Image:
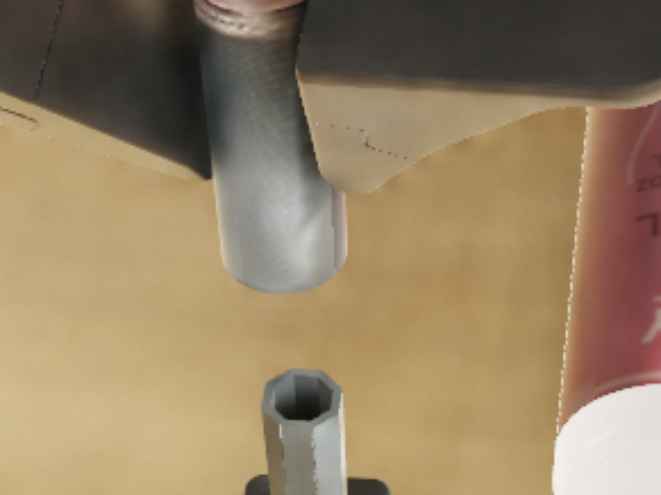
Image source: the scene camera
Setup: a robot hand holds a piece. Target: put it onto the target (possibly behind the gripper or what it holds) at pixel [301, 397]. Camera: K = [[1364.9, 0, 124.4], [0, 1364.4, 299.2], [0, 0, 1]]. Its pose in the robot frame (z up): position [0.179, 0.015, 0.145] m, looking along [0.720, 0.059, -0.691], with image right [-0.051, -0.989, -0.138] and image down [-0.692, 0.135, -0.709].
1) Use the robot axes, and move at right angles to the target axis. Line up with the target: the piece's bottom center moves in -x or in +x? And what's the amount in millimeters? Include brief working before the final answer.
Move right ≈ 0.9 mm, along [-0.09, -1.00, 0.00]
Move away from the camera ≈ 3.1 mm, along [1.00, -0.09, 0.00]
x: 0.9 × -0.09 + 3.1 × 1.0 = 3.0 mm
Final answer: +x, 3.0 mm

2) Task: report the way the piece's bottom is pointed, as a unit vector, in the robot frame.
[0.00, 0.00, -1.00]

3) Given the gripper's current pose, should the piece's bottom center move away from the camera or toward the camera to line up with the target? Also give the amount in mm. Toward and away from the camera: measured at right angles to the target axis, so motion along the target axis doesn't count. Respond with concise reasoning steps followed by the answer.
Bottom at (284, 250), target at (301, 397)
Gap along the axis ≈ 34.2 mm
Pushed straight on, it lands at (296, 413)
Its miss has a component of 15.1 px toward the camera
Scale that way ≈ 4.89 px/mm
Offset = 15.1 / 4.89 = 3.1 mm
Final answer: away, 3.1 mm

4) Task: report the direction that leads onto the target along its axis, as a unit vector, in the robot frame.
[0.00, 0.00, -1.00]
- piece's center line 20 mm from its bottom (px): (275, 134)
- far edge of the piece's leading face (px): (281, 209)
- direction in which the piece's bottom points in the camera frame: [0.14, 0.71, 0.69]
